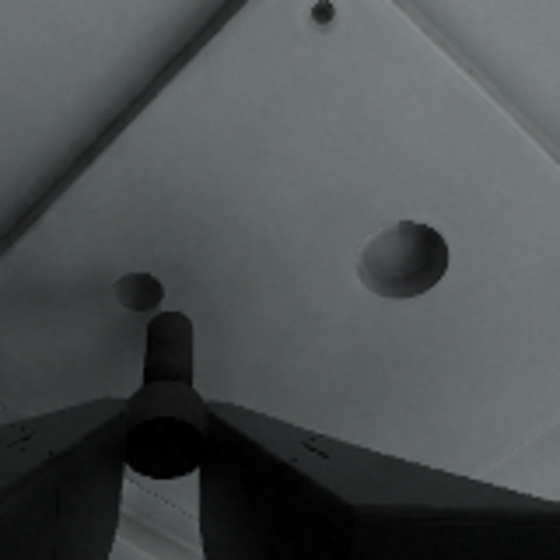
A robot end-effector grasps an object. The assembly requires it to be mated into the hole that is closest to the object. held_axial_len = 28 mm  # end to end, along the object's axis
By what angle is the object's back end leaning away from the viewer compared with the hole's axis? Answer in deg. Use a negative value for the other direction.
-1.5
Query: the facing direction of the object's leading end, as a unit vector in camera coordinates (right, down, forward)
[-0.06, -0.44, 0.89]
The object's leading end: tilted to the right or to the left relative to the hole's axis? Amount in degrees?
0.6° left
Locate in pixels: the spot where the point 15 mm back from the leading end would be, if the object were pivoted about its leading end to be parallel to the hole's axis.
[166, 389]
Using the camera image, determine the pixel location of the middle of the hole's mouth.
[138, 292]
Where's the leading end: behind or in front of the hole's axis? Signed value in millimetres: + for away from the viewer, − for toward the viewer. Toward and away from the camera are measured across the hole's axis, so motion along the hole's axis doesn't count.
0.6
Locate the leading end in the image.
[170, 329]
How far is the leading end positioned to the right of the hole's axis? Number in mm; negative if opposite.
6.4
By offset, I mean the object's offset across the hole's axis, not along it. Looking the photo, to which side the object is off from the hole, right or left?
Right
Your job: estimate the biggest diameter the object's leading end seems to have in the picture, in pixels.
46
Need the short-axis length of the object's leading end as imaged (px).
37
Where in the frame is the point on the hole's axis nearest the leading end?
[134, 324]
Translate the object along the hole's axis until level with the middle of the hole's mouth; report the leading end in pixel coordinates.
[172, 298]
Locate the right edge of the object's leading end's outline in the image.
[193, 331]
